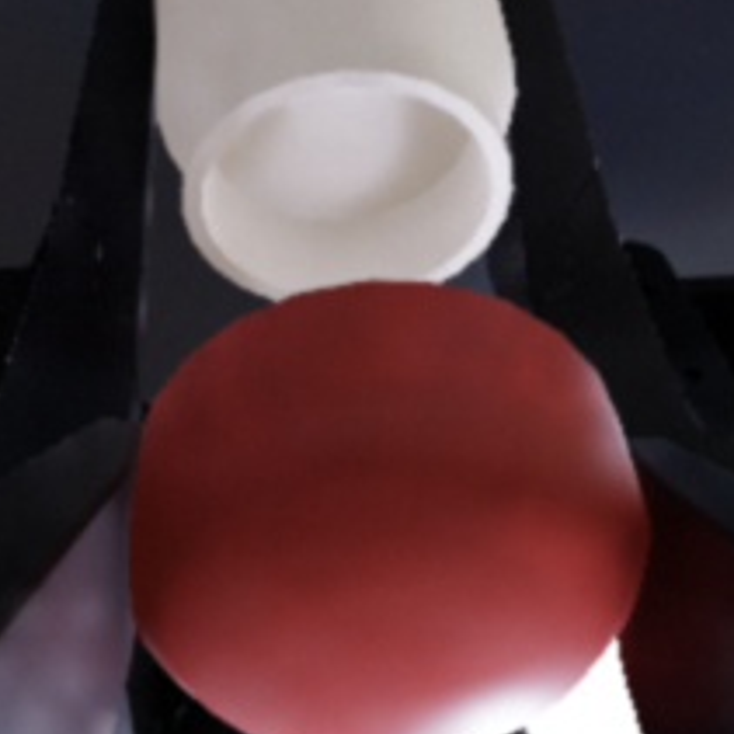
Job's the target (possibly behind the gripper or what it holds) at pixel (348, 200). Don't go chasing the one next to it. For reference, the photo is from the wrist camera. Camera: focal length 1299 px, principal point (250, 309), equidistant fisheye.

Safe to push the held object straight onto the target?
Not yet. Swing the held object's tail end 15° farther from the camera, pivoting on its leading end. Then push it straight on.
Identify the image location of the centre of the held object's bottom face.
(380, 485)
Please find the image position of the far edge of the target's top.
(360, 308)
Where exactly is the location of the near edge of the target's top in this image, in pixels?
(333, 71)
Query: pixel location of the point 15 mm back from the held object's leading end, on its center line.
(391, 615)
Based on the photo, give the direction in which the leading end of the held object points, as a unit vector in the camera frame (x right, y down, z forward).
[0.02, -0.56, 0.83]
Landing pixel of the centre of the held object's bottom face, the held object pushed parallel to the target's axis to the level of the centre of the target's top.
(350, 201)
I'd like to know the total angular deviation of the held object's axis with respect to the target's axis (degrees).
15°
